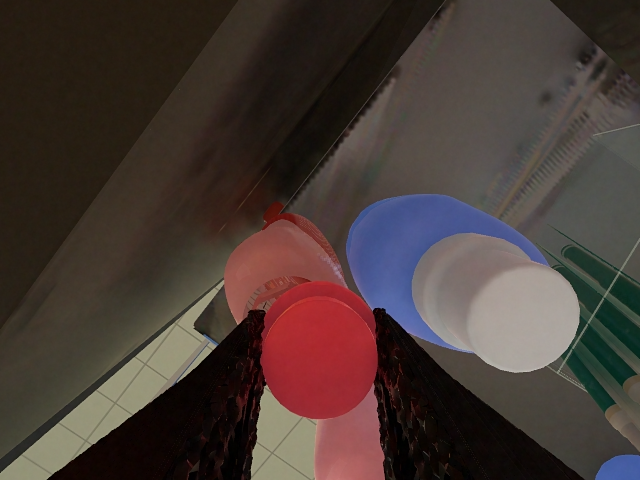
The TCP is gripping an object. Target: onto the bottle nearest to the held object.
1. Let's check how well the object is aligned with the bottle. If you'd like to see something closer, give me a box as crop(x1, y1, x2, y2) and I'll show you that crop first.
crop(160, 190, 410, 440)
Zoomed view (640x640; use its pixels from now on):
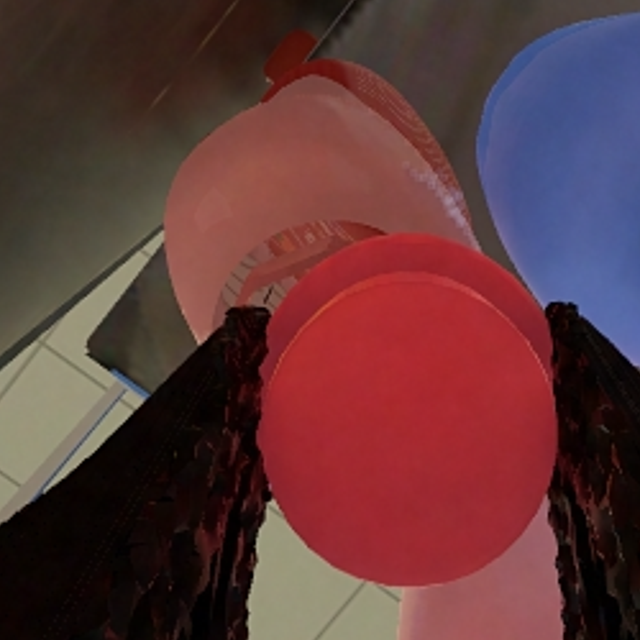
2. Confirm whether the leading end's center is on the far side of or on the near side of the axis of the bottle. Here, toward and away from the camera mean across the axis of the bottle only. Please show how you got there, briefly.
Leading end at (408, 378), bottle at (327, 363)
Gap along the axis ≈ 4.8 mm
Pushed straight on, it lands at (407, 362)
Its miss has a component of 7.5 px to the near side
Scale that way ≈ 7.28 px/mm
Offset = 7.5 / 7.28 = 1.0 mm
Answer: Near side
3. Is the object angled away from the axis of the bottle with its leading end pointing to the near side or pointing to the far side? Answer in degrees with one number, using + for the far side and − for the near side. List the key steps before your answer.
If it were straight, the object would be seen about 24° from end-on
It's seen about 10° from end-on
Its rear end leans 24 - 10 = 14° to the near side, so its leading end points to the far side
Answer: 14
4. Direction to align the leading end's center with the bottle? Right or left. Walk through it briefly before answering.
Leading end at (408, 378), bottle at (327, 363)
Gap along the axis ≈ 4.8 mm
Pushed straight on, it lands at (407, 362)
Its miss has a component of 79.3 px right
Scale that way ≈ 7.61 px/mm
Offset = 79.3 / 7.61 = 10.4 mm
Answer: Left
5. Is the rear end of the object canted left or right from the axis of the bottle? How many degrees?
Left, 2°
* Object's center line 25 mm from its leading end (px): (409, 428)
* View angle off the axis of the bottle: 24°
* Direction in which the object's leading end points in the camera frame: [-0.01, 0.12, 0.99]
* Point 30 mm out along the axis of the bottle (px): (300, 495)
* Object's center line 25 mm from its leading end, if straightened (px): (411, 492)
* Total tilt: 14°
